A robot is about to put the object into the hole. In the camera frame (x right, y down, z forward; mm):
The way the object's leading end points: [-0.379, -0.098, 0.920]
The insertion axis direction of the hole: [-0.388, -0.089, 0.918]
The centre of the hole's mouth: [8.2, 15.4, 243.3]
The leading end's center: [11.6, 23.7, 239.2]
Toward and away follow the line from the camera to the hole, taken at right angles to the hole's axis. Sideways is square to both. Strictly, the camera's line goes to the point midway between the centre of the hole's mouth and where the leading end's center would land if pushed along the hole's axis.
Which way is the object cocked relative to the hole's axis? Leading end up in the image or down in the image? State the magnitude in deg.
1 degree up
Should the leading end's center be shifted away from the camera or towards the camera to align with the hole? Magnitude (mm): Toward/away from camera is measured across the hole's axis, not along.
4.3 mm towards
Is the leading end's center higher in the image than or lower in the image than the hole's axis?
Lower
